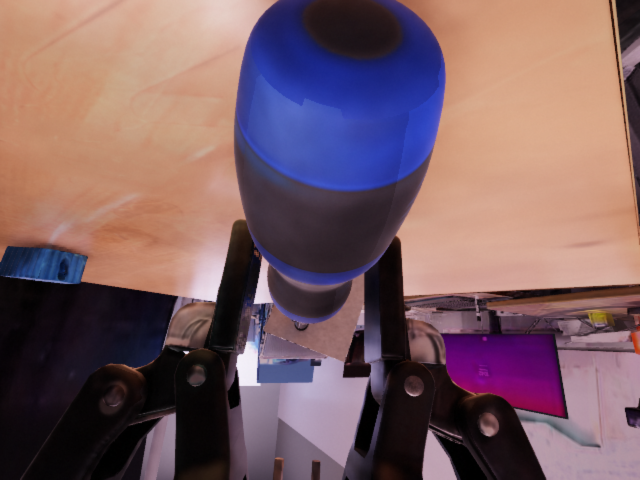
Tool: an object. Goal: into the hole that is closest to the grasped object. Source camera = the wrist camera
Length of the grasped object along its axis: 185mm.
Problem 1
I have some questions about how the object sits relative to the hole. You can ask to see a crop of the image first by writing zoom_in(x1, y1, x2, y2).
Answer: zoom_in(250, 280, 350, 380)
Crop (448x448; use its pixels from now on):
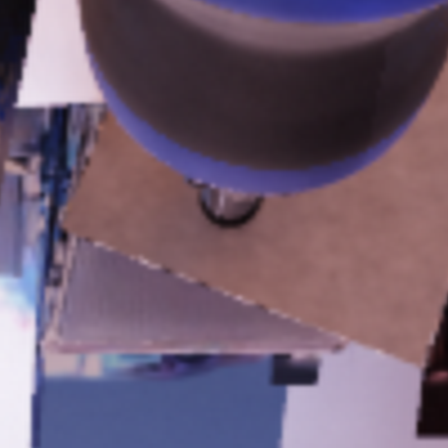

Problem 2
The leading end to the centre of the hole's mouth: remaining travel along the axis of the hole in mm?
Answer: Can't tell exactly when looking along the axis: probably 0 to 6 mm. A look from the side would settle it.

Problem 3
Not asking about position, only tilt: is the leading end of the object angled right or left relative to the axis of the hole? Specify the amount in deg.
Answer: 1.1° left
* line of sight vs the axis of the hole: 3.1°
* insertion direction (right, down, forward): [-0.07, 0.30, 0.95]
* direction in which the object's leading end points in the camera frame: [-0.09, 0.44, 0.89]
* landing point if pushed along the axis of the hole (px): x=230, y=191

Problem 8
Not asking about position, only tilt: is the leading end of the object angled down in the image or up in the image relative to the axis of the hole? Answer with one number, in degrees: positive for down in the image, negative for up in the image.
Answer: 9.0
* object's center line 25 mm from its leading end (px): x=238, y=148

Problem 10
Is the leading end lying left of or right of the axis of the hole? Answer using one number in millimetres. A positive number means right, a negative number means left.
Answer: 0
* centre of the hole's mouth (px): x=231, y=194
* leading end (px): x=230, y=191
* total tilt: 9.0°
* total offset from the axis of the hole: 0 mm
